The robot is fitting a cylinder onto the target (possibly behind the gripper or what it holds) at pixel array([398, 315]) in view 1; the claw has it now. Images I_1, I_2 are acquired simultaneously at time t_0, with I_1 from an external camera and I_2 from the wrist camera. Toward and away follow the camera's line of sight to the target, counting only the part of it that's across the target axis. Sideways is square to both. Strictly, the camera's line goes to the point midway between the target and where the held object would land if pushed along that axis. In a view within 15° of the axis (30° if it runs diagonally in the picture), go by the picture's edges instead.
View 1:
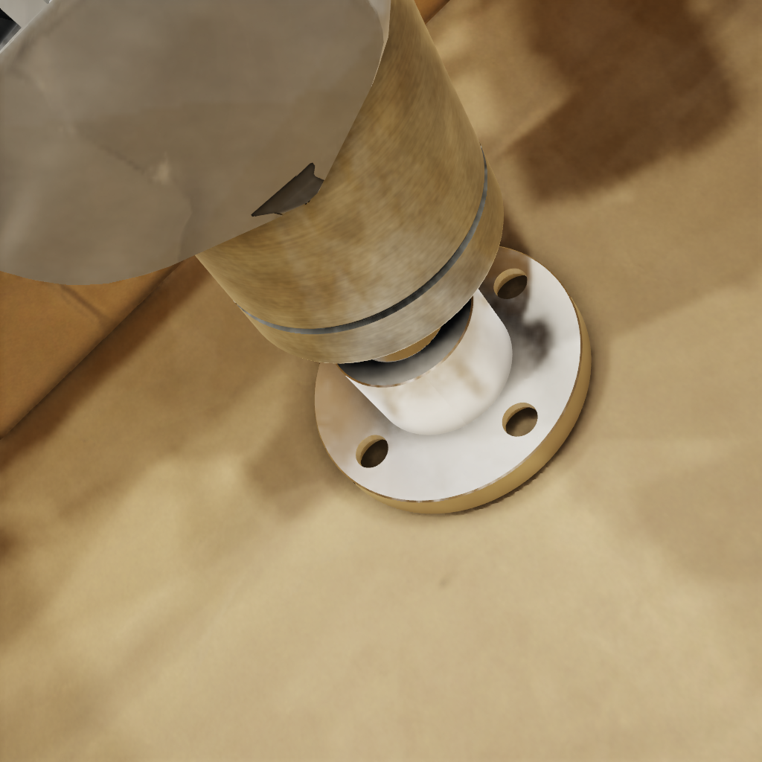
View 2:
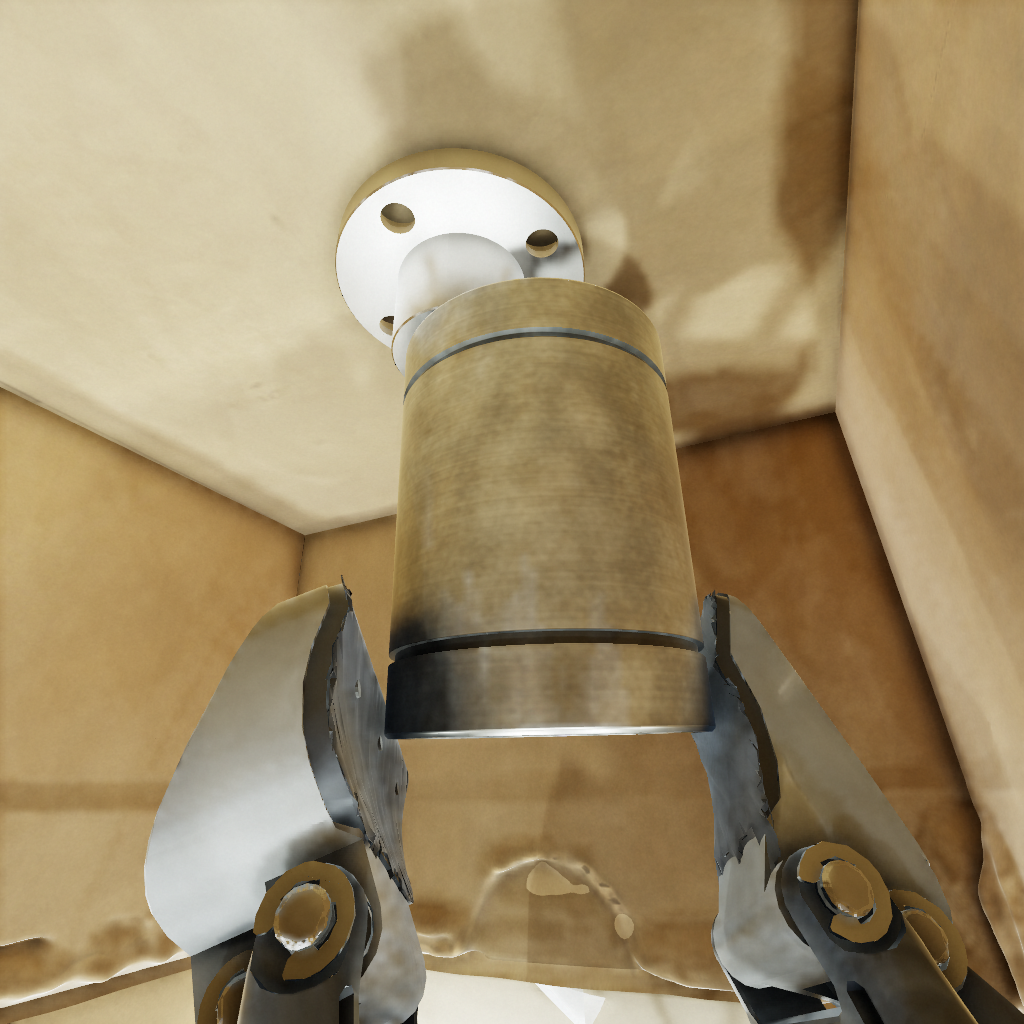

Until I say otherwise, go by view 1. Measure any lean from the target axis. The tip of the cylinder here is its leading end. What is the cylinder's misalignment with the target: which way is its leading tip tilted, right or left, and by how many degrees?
Left, 4 degrees

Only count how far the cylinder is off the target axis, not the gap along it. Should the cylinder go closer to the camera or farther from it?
Closer
